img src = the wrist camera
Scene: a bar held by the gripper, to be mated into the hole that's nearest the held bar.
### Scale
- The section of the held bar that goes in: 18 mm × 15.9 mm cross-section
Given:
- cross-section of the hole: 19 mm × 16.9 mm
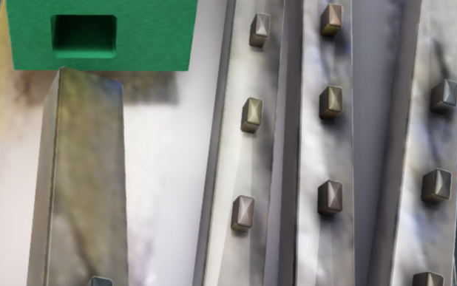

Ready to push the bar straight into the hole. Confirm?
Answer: No. Twist the bar 20 degrees counterclockwise, as seen from its back end. Shift the bar 4.4 mm towards the camera. Then guide it straight in.

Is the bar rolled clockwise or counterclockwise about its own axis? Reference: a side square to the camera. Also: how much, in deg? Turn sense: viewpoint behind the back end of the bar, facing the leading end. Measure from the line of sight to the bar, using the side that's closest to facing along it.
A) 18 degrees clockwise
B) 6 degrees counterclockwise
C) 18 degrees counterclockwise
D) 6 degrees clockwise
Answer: A

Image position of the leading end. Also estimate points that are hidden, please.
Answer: [82, 90]

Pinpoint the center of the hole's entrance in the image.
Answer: [84, 37]

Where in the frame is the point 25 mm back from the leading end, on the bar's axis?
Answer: [80, 166]

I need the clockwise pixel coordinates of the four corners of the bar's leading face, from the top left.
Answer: [60, 62], [124, 79], [103, 115], [43, 100]

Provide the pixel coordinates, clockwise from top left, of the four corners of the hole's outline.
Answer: [50, 14], [117, 15], [116, 58], [52, 57]

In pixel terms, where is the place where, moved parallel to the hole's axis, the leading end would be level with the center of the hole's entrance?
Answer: [84, 47]

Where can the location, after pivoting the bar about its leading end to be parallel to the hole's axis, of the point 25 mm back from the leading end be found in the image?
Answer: [80, 165]

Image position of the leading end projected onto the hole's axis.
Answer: [82, 79]
